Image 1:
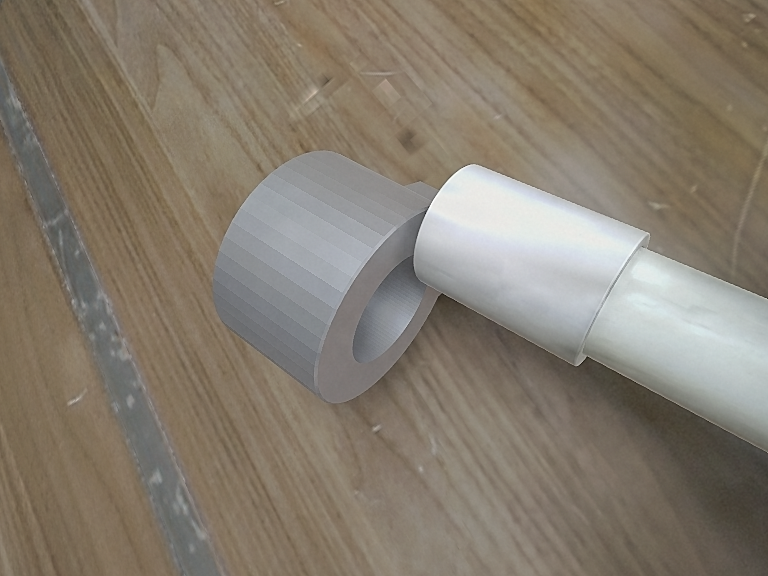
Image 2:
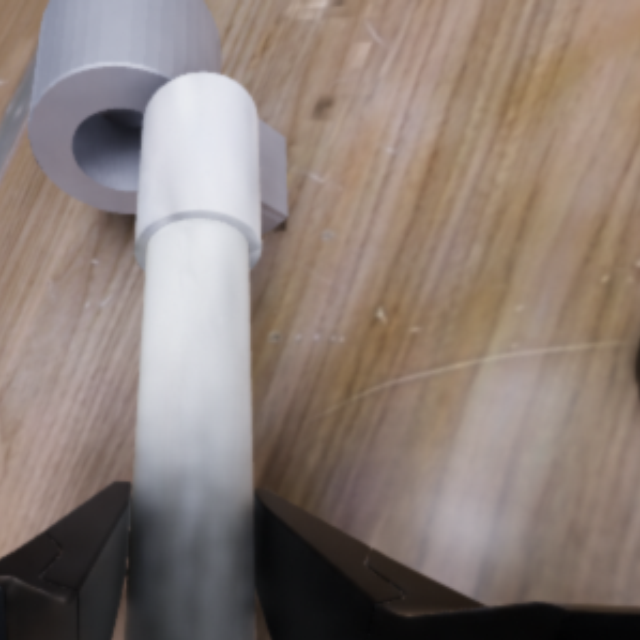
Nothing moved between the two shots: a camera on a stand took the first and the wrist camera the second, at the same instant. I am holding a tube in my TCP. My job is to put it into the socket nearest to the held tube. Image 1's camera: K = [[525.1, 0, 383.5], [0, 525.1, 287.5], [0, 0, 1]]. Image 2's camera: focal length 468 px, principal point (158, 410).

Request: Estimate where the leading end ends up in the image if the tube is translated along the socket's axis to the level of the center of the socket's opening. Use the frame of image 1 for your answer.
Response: (439, 219)
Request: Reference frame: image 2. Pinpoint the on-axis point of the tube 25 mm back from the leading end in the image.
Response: (198, 196)
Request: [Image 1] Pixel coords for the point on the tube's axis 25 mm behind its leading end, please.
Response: (536, 266)
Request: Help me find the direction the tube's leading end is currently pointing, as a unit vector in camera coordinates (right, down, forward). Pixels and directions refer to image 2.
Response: [0.04, -0.95, 0.31]
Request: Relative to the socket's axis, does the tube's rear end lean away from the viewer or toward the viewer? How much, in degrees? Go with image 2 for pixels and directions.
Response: 4 degrees toward
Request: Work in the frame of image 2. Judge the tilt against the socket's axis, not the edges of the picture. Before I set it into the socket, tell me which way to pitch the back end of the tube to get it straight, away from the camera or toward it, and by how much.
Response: Away from the camera by 4°
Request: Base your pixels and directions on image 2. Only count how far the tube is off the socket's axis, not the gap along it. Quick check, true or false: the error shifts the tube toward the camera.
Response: True
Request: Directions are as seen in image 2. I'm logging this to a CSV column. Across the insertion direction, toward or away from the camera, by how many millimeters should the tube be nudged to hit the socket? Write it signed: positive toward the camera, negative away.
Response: -15.9
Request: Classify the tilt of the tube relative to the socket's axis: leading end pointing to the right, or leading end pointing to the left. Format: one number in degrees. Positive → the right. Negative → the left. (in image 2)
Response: 0
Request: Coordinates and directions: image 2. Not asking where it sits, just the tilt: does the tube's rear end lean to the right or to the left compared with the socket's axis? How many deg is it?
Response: 0 degrees
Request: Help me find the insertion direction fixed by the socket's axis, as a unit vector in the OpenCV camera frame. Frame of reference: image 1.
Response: [-0.78, -0.48, 0.39]
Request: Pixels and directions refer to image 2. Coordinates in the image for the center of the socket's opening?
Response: (125, 154)
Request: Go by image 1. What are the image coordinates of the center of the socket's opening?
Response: (393, 309)
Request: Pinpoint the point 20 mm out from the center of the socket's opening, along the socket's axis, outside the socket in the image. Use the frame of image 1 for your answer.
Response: (453, 347)
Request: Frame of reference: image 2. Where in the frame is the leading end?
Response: (199, 128)
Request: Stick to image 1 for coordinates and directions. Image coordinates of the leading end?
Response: (451, 225)
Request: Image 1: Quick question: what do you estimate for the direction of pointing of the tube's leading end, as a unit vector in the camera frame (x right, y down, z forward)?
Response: [-0.77, -0.45, 0.46]
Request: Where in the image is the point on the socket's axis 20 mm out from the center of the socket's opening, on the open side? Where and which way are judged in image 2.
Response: (121, 207)
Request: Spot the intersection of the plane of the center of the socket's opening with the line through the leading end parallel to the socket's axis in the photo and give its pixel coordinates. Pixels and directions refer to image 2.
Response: (199, 117)
